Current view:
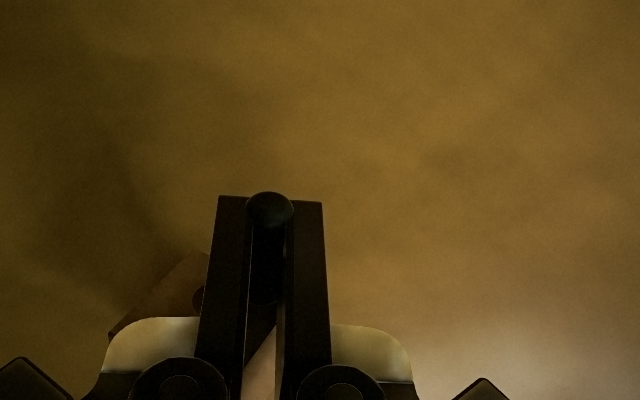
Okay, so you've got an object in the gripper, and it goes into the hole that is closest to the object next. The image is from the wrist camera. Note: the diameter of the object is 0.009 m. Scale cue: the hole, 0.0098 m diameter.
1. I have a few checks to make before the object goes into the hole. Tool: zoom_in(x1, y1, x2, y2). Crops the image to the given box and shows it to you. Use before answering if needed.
zoom_in(150, 150, 370, 370)
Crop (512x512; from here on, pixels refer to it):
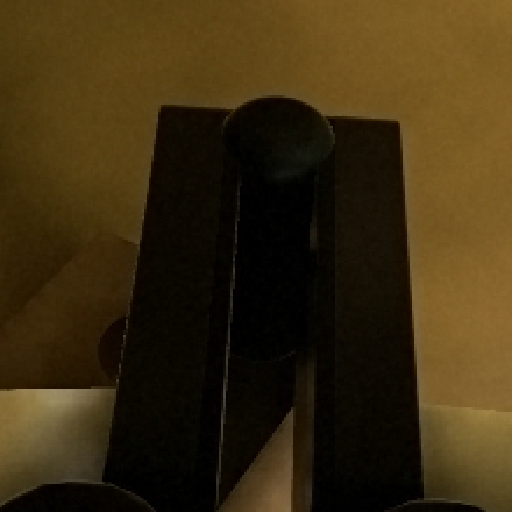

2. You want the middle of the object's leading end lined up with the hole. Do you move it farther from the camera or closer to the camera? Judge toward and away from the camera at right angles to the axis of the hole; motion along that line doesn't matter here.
closer

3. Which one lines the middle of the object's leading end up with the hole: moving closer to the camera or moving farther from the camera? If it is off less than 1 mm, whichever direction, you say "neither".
closer

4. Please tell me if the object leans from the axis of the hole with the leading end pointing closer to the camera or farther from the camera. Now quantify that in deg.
3° farther

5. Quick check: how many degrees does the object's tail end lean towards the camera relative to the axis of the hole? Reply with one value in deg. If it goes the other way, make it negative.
3

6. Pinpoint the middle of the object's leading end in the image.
[259, 331]

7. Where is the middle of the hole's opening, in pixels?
[155, 350]

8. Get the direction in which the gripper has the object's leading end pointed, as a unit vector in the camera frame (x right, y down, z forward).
[-0.13, 0.75, 0.65]

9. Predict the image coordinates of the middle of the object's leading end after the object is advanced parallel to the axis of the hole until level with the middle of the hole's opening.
[258, 341]

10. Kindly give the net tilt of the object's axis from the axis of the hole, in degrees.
3
